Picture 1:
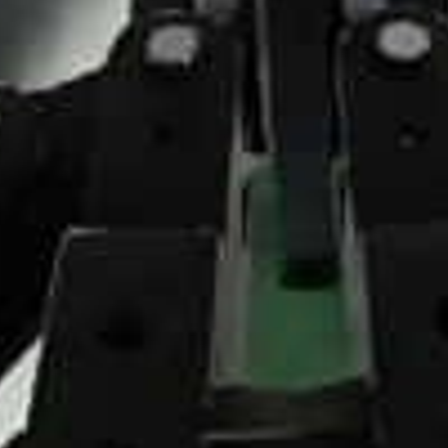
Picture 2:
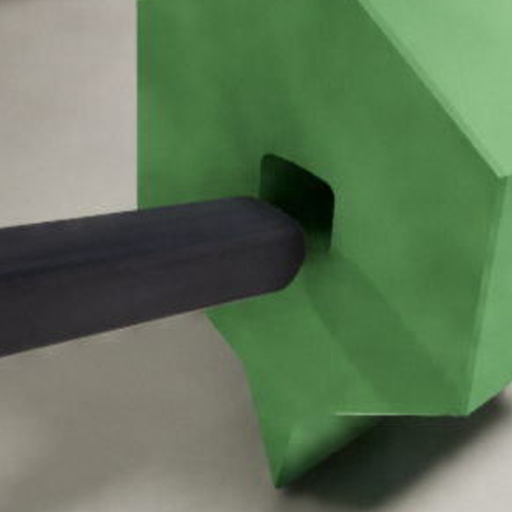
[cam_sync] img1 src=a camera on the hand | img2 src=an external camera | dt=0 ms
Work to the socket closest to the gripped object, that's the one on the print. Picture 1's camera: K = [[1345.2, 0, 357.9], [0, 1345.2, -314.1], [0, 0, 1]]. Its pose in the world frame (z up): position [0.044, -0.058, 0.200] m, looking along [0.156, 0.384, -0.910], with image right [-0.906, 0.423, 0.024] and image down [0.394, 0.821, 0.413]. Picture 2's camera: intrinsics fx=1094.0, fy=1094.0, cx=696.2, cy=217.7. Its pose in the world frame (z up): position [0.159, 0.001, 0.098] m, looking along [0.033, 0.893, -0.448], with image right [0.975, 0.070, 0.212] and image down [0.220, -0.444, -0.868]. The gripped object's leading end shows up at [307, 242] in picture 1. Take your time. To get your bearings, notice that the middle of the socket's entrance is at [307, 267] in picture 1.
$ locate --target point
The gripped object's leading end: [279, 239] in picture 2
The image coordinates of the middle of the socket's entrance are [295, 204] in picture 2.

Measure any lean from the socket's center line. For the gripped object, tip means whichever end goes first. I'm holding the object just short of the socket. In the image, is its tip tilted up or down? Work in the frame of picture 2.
Down
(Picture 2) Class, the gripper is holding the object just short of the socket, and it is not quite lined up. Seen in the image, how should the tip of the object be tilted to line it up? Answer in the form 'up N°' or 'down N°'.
up 9°
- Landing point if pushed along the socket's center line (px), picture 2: [294, 233]
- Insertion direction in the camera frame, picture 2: [0.46, -0.32, 0.83]
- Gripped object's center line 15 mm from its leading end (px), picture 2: [153, 263]
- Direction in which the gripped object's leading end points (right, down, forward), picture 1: [0.00, 0.81, 0.59]
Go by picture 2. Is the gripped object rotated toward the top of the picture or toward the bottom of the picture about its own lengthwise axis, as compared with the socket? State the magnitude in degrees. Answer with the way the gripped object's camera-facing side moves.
1° up
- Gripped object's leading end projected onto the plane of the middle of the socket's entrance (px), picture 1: [307, 250]
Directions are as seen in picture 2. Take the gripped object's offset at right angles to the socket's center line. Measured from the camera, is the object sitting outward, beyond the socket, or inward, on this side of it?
Outward
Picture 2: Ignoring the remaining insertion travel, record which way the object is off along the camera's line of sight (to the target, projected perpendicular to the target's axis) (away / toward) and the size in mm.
Away, 2.2 mm
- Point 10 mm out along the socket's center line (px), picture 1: [305, 221]
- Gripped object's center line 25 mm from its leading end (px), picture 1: [303, 149]
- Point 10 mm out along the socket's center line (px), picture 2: [215, 236]
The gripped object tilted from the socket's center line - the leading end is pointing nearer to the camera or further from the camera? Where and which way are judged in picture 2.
Further
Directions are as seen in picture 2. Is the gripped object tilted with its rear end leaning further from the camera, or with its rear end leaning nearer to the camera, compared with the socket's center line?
Nearer
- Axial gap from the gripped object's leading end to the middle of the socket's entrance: 1.9 mm
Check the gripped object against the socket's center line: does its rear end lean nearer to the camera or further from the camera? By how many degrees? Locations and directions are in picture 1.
12° nearer
